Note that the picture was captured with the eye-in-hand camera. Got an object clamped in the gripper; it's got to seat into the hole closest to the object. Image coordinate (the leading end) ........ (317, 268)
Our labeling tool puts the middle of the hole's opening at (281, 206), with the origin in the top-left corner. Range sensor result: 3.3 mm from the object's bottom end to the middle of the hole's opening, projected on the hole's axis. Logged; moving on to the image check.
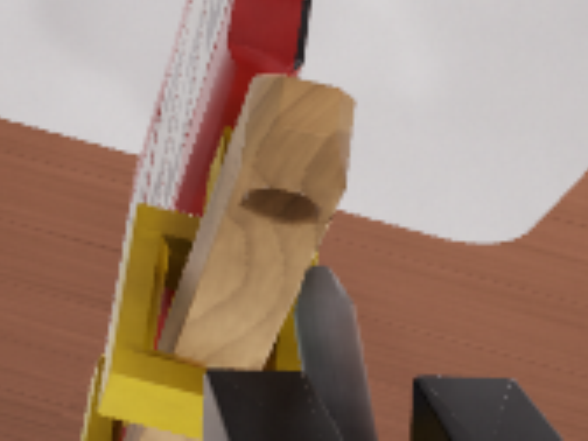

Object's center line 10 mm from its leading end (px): (334, 375)
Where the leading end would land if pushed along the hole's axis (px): (321, 233)
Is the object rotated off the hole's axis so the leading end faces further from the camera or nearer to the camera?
Further
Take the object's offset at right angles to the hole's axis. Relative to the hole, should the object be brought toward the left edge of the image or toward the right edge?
It should be brought toward the left edge.
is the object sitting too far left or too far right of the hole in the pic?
too far right
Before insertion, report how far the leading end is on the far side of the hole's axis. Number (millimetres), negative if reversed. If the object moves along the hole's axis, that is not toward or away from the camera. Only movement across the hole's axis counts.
4.3
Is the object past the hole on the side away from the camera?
Yes
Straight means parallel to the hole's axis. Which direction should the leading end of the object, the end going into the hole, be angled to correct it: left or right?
right
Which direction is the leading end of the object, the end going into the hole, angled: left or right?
left
